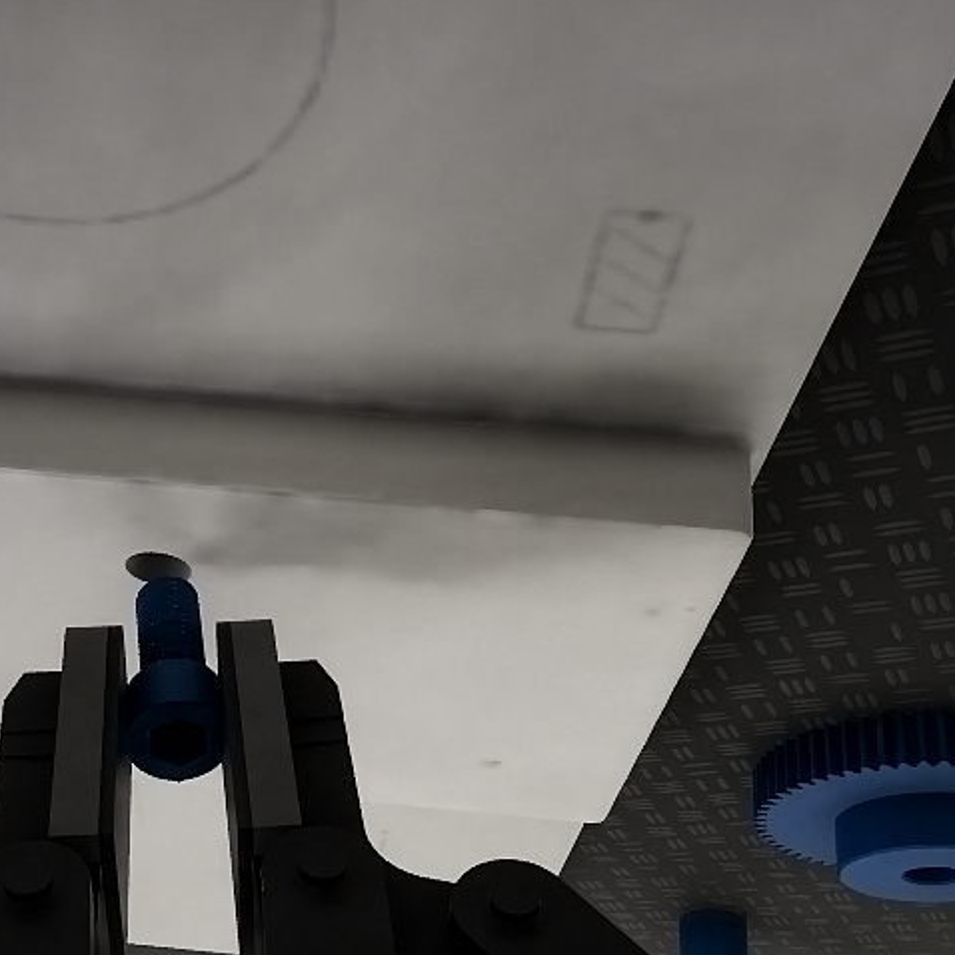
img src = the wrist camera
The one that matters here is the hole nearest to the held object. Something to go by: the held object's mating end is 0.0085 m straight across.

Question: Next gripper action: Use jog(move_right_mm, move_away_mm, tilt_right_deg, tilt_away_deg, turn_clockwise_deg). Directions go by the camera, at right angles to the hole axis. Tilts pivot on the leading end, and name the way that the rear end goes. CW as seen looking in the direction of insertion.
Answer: jog(-1.7, 4.7, -8, 28, 0)
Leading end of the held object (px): (166, 598)
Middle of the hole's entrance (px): (158, 569)
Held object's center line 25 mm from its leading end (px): (176, 722)
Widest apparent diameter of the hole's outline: 66 px
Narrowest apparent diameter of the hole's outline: 31 px
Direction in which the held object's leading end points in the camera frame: [-0.10, -0.60, 0.80]
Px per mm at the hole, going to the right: 7.3
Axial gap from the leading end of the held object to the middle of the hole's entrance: 7 mm
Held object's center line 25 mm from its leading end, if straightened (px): (140, 775)
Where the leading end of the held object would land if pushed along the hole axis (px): (173, 555)
